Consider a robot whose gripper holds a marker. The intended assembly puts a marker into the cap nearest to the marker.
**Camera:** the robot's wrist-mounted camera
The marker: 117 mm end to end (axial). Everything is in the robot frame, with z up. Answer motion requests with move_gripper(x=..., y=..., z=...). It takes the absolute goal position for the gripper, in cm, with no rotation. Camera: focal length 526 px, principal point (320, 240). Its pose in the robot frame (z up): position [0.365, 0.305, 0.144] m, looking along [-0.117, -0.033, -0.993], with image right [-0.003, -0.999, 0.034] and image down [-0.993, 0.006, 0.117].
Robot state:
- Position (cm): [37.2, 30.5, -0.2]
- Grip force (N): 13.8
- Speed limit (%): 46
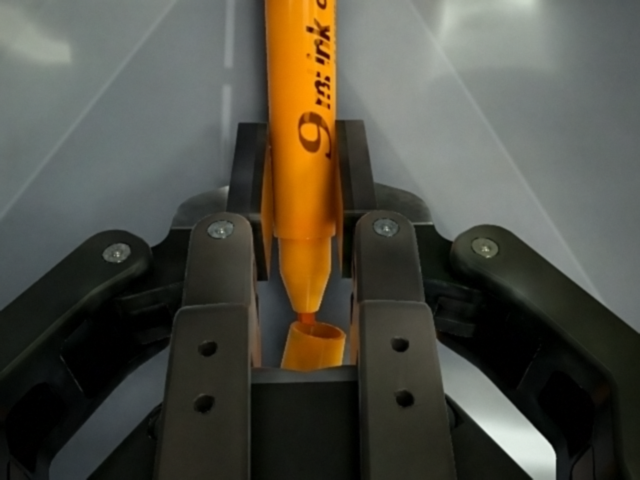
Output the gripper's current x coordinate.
37.2 cm

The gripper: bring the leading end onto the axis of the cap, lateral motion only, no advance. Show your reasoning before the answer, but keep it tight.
Now at [37.2, 30.5, -0.2]
Move by [-0.1, -0.3, -0.2]
x: 37.2 - 0.1 = 37.1
y: 30.5 - 0.3 = 30.2
z: -0.2 - 0.2 = -0.4
Answer: move_gripper(x=37.1, y=30.2, z=-0.4)
